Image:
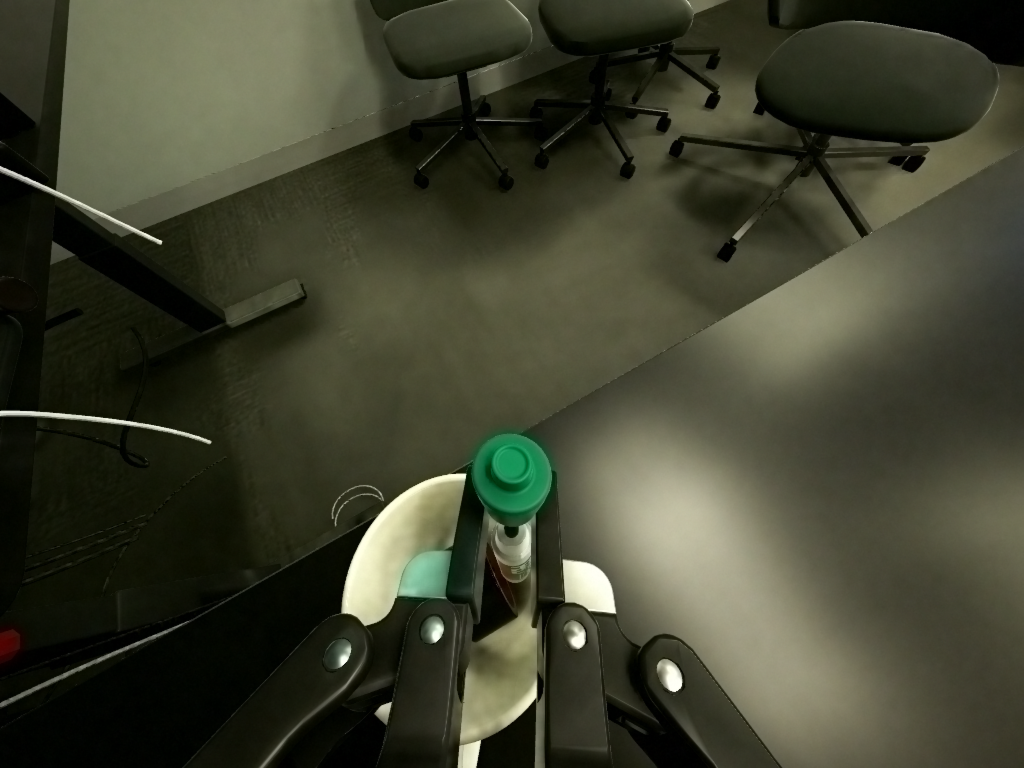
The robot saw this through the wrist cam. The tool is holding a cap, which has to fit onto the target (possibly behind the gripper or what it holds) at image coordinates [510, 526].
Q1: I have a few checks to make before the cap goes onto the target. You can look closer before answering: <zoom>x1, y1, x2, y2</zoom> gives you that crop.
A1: <zoom>450, 430, 560, 540</zoom>
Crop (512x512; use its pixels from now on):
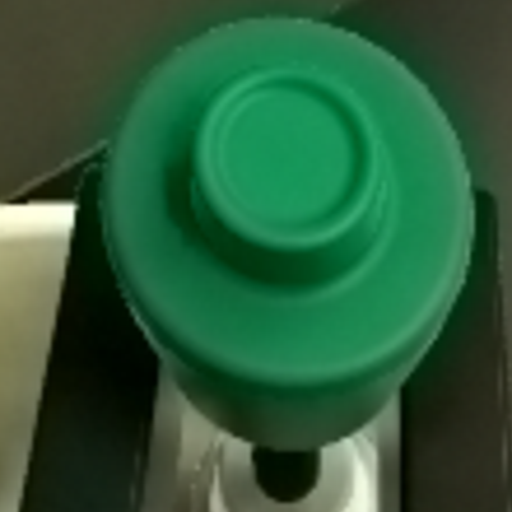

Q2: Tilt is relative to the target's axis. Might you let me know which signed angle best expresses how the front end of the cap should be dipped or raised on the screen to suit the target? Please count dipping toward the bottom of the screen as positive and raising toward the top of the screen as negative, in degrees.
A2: -7°

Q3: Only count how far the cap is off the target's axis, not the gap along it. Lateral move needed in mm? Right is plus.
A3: -2.0 mm

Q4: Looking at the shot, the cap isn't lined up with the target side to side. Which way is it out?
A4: Right

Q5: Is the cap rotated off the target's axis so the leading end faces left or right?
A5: Left

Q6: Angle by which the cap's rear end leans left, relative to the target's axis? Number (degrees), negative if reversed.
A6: -5

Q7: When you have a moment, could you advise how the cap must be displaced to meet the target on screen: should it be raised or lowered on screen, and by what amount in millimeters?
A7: Lowered, 6.3 mm

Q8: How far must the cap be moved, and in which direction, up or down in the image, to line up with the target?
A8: 6.3 mm down

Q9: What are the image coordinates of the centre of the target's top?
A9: (283, 450)

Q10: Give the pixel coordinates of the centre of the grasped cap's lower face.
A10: (283, 309)

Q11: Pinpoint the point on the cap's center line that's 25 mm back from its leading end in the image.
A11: (285, 164)

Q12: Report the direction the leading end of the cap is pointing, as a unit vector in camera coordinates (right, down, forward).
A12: [-0.01, 0.55, 0.83]

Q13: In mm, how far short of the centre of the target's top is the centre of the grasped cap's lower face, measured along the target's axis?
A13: Unclear from nearly end-on: probably 21 to 35 mm. A side view would help.

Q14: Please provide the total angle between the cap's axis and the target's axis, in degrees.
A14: 9 degrees
